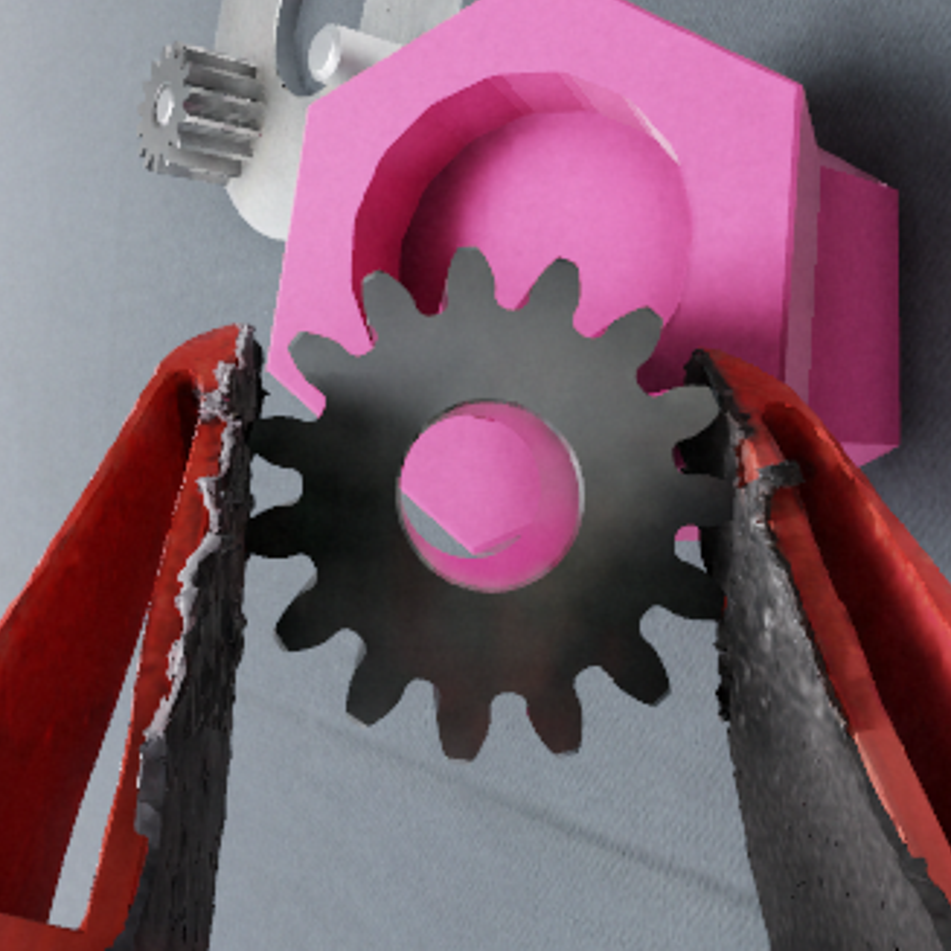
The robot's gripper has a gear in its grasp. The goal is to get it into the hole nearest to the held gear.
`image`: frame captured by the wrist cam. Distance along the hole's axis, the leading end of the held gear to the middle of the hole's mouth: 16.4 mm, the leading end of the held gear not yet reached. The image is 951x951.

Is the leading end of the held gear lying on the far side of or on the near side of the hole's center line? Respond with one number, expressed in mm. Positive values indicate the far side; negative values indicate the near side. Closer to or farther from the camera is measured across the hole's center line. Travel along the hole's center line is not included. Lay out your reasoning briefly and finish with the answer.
Leading end at [470, 485], hole at [508, 239]
Gap along the axis ≈ 16.4 mm
Pushed straight in, it lands at [520, 489]
Its miss has a component of 104.1 px to the near side
Scale that way ≈ 7.46 px/mm
Offset = 104.1 / 7.46 = 14.0 mm
=> -14.0
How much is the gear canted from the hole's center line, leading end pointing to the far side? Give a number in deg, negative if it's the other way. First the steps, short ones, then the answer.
Leading end at [470, 485]
20 mm back along its center line: [484, 491]
If it were straight, that would be at [387, 479]
The difference has a component of 86.2 px to the near side
At about 10.39 px/mm, that's 86.2 / 10.39 = 8.3 mm
Its back end leans asin(8.3 / 20) = 25° that way, so its leading end points to the far side
=> +25
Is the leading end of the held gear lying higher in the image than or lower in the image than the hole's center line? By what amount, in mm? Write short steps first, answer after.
Leading end at [470, 485], hole at [508, 239]
Gap along the axis ≈ 16.4 mm
Pushed straight in, it lands at [520, 489]
Its miss has a component of 226.8 px toward the bottom of the picture
Scale that way ≈ 7.91 px/mm
Offset = 226.8 / 7.91 = 28.7 mm
=> Lower, 28.7 mm
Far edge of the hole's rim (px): [364, 189]
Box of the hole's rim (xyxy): [351, 71, 693, 420]
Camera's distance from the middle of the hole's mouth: 13.2 cm
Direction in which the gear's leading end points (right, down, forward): [0.01, 0.20, 0.98]
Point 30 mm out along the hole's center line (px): [410, 170]
